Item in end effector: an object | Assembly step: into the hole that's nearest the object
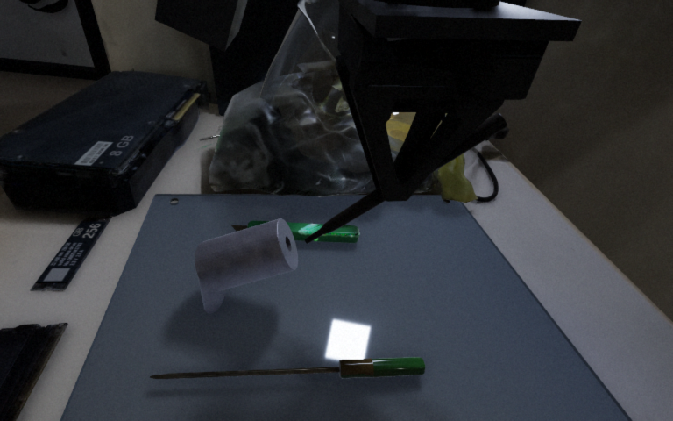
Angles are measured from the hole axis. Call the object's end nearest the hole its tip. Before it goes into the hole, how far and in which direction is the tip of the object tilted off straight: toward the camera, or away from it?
12° away from the camera
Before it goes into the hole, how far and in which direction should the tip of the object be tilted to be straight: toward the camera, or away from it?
12° toward the camera
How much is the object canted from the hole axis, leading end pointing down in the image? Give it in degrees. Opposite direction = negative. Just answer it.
14
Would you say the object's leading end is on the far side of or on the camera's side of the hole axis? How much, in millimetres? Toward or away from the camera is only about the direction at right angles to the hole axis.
Can't tell exactly from this view: somewhere between 10.0 mm to the camera's side and 1.0 mm to the far side. I'd look again from closer, or from another side.
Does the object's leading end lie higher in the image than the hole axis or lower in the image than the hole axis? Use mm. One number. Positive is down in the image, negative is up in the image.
1.6
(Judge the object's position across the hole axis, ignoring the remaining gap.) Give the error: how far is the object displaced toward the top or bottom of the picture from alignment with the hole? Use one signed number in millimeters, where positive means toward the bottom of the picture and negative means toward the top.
+1.6 mm
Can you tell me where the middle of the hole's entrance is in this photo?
[288, 243]
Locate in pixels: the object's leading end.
[306, 241]
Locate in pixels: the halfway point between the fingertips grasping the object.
[391, 194]
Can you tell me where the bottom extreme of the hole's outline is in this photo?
[290, 251]
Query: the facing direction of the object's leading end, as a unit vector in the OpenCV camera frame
[-0.81, 0.51, 0.29]
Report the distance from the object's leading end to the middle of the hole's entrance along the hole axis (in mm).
12.8
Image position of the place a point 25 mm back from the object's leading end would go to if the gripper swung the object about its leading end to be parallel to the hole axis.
[341, 231]
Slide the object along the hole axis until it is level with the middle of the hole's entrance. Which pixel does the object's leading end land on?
[288, 246]
